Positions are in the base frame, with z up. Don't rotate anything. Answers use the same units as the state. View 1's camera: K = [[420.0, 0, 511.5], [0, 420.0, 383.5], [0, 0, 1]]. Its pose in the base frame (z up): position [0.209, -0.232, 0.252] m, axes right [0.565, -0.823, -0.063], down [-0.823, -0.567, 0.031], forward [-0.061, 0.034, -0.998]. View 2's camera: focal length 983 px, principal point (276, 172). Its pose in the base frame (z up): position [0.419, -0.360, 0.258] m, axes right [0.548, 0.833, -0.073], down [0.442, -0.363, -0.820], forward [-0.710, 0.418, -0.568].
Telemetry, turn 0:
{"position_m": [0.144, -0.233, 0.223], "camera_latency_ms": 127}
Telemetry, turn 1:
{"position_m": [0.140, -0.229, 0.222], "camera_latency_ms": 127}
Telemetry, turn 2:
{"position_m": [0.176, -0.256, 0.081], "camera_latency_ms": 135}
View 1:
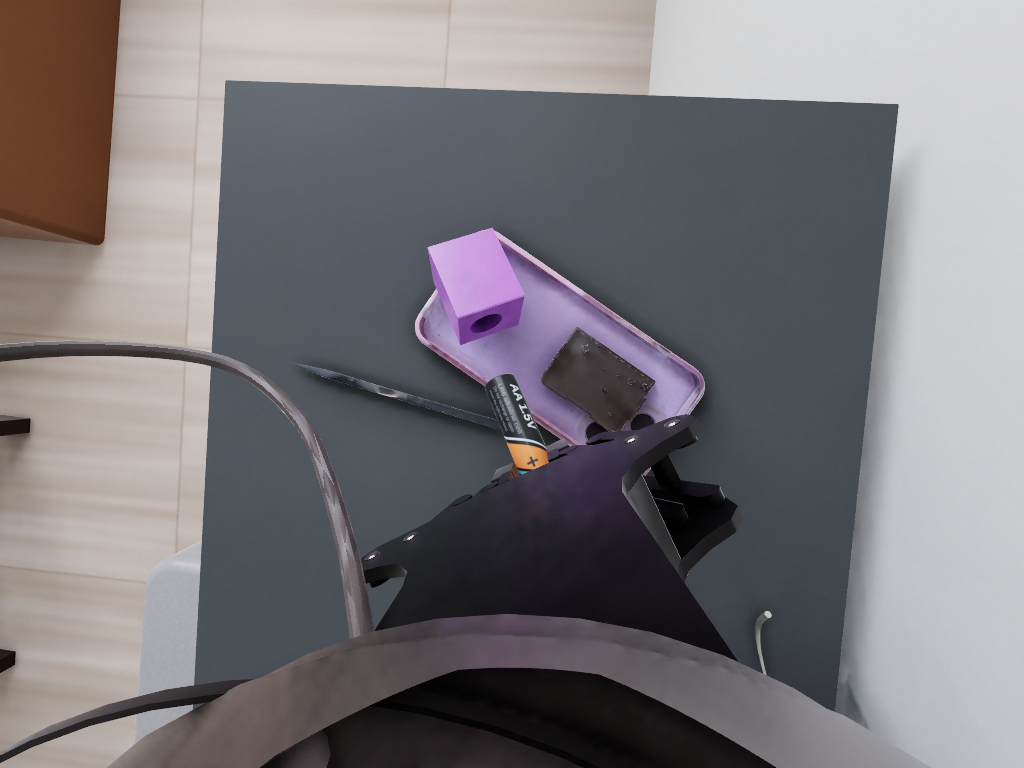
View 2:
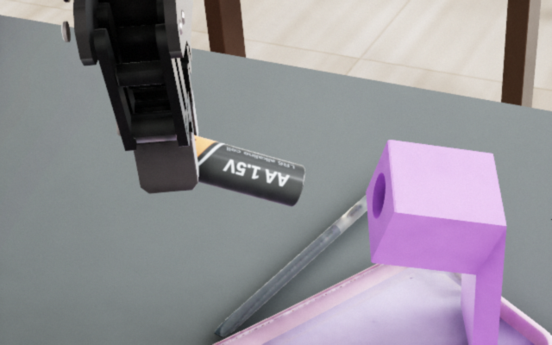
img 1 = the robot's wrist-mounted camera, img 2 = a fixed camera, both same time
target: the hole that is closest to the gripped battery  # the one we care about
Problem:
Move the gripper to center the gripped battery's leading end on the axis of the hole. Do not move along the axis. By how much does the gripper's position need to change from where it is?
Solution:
[0.005, -0.002, 0.004]
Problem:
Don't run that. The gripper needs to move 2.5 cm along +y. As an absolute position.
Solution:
[0.176, -0.231, 0.081]
